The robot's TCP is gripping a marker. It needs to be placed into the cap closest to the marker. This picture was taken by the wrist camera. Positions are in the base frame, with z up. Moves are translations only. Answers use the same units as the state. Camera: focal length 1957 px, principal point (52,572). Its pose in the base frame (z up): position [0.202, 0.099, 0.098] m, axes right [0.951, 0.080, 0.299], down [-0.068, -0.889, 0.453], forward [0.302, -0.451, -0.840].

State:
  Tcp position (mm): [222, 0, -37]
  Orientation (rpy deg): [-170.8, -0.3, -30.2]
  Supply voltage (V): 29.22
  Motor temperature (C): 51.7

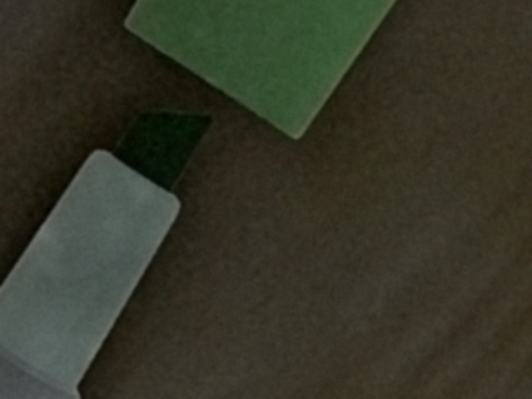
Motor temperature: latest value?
51.7 C
